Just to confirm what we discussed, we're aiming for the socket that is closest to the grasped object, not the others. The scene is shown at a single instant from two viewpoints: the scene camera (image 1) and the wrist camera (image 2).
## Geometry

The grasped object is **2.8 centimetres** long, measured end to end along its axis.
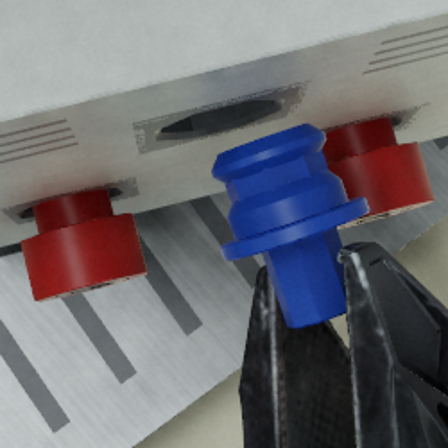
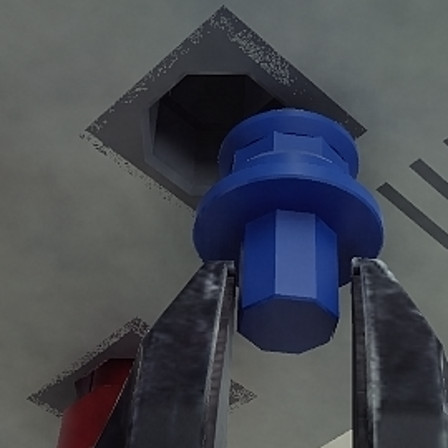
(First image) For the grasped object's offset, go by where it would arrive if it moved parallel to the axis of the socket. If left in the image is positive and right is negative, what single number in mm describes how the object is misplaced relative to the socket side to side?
-5.9 mm

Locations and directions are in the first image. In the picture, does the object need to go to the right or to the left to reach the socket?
It needs to go to the left.

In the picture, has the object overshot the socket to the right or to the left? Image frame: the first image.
It has overshot to the right.

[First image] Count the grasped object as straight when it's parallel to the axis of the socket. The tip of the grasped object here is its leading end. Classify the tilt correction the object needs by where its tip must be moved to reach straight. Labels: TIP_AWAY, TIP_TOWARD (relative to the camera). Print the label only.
TIP_AWAY

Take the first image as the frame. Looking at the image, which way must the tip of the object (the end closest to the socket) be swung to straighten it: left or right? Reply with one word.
right

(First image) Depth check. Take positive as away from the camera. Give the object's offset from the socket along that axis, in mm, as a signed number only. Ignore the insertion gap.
-7.7

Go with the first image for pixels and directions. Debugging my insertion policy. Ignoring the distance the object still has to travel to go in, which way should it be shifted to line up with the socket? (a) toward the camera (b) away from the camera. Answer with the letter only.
b
